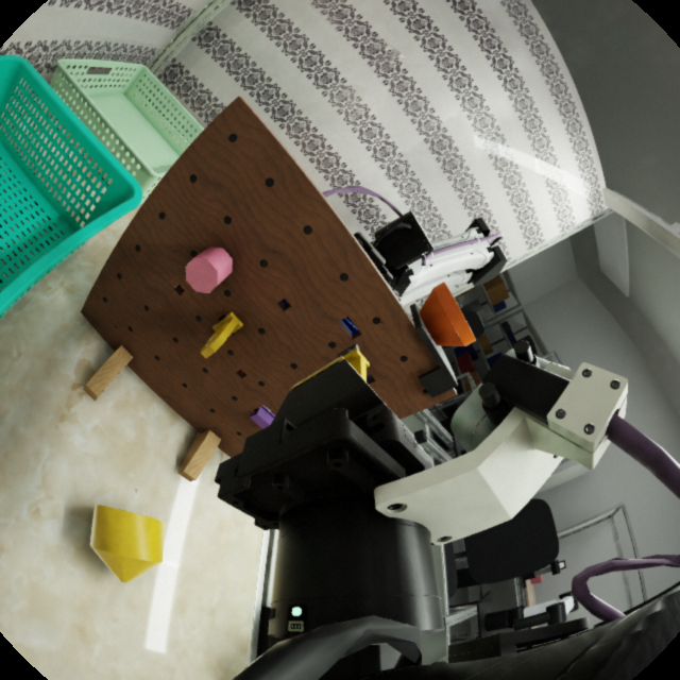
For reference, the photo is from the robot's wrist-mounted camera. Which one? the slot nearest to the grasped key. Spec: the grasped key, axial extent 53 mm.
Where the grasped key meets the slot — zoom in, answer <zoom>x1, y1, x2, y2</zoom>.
<zoom>280, 270, 390, 380</zoom>
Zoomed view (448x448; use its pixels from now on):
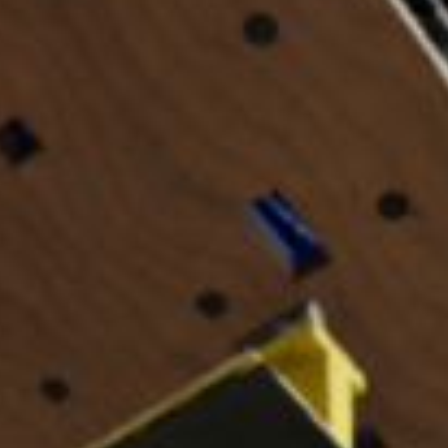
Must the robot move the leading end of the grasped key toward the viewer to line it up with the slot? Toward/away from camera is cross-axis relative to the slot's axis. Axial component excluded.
Yes
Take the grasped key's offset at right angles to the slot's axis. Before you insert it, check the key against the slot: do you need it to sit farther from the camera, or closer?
Closer
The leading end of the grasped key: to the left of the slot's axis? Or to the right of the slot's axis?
Right
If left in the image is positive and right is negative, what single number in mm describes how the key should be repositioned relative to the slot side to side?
+1 mm
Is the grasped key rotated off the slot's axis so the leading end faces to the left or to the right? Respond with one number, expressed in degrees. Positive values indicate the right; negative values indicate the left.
-4.1
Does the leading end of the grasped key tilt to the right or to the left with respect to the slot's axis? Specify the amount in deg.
4.1° left
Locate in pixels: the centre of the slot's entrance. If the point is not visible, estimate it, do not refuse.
[283, 236]
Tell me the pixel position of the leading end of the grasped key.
[277, 327]
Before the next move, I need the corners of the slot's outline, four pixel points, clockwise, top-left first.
[234, 212], [275, 189], [332, 261], [292, 282]
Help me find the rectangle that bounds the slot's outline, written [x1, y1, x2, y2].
[234, 189, 332, 282]
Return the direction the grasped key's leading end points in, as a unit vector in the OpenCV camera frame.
[0.04, -0.55, 0.83]
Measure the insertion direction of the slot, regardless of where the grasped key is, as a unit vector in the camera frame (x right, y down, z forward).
[0.11, -0.55, 0.83]
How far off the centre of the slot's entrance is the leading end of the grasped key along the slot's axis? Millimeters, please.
22 mm
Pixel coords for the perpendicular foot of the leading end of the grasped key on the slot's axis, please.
[272, 305]
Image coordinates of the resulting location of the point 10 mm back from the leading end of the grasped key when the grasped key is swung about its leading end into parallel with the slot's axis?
[271, 363]
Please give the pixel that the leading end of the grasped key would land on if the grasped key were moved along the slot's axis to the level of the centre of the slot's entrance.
[288, 258]
